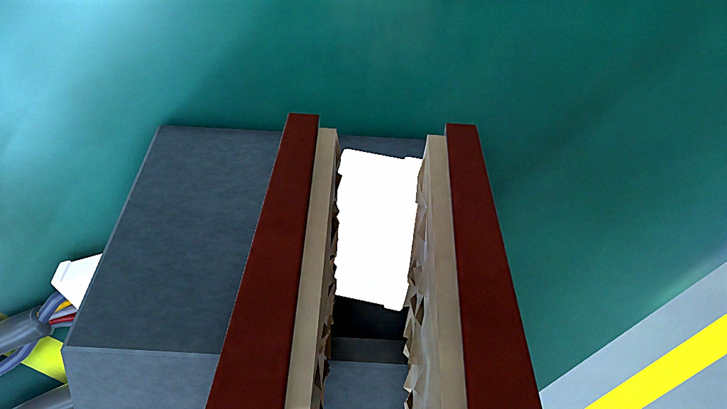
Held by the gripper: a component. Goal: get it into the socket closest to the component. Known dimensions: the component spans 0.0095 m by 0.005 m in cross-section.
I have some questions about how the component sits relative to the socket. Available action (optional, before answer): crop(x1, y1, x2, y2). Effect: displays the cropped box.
crop(260, 99, 570, 409)
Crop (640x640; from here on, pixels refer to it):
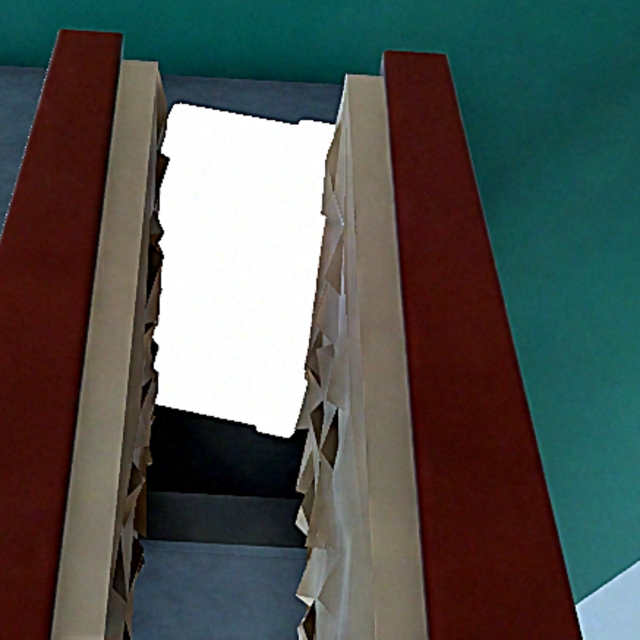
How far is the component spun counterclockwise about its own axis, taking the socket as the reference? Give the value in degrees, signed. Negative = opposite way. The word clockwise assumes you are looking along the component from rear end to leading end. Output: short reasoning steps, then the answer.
Across its leading end, its midline runs from [150, 380] to [300, 411]
Matched to the socket, that would run from [147, 391] to [301, 401]
So it's rolled about 11° clockwise
Answer: -11
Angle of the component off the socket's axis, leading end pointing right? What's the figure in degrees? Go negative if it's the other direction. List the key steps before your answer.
Leading end at [224, 396]
20 mm back along its center line: [247, 141]
If it were straight, that would be at [243, 125]
The difference has a component of 5.3 px right
At about 18.32 px/mm, that's 5.3 / 18.32 = 0.3 mm
Its rear end leans asin(0.3 / 20) = 1° that way, so its leading end points left
Answer: -1
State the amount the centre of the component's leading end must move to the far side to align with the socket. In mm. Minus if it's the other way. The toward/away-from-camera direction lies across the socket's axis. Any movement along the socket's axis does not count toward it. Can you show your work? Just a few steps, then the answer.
Leading end at [224, 396], socket at [213, 448]
Gap along the axis ≈ 0.3 mm
Pushed straight in, it lands at [224, 400]
Its miss has a component of 49.1 px to the far side
Scale that way ≈ 11.29 px/mm
Offset = 49.1 / 11.29 = 4.3 mm
Answer: -4.3
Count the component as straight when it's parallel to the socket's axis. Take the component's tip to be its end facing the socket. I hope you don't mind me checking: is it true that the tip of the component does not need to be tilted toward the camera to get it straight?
No
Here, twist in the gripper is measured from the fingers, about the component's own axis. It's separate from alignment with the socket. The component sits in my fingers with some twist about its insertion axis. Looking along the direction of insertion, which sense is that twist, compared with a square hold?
Clockwise
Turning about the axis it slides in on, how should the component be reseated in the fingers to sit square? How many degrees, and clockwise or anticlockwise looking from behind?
11 degrees anticlockwise
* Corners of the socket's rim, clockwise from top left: [117, 399], [314, 410], [316, 500], [107, 488]
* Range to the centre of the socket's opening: 10.5 cm
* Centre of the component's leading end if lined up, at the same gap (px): [214, 444]
